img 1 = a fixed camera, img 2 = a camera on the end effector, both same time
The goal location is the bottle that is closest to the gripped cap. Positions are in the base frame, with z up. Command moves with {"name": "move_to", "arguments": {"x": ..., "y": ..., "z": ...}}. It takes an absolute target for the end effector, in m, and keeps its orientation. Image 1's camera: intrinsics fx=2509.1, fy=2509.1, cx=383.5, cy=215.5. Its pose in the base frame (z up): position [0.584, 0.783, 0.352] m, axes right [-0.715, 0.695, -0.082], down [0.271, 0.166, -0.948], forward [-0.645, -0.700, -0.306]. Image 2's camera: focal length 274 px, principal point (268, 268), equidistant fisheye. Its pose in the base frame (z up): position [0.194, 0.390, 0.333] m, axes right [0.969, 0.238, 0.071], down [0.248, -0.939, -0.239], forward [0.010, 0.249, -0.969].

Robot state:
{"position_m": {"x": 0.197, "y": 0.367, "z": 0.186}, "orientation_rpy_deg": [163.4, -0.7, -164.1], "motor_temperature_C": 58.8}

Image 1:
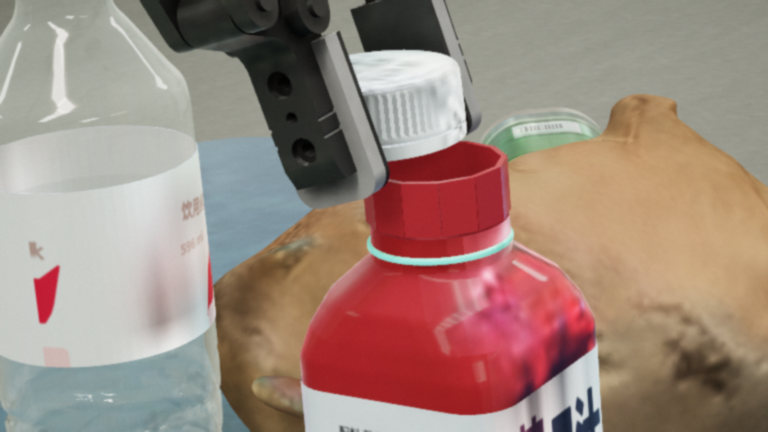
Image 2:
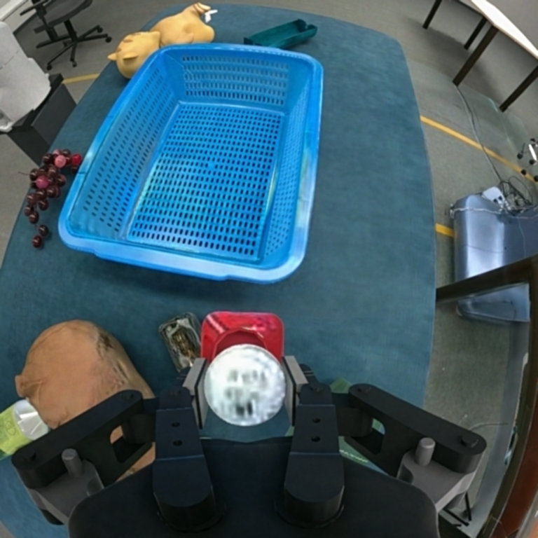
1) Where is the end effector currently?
{"x": 0.197, "y": 0.367, "z": 0.186}
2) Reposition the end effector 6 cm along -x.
{"name": "move_to", "arguments": {"x": 0.137, "y": 0.367, "z": 0.186}}
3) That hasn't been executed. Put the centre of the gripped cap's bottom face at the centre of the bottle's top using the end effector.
{"name": "move_to", "arguments": {"x": 0.191, "y": 0.378, "z": 0.180}}
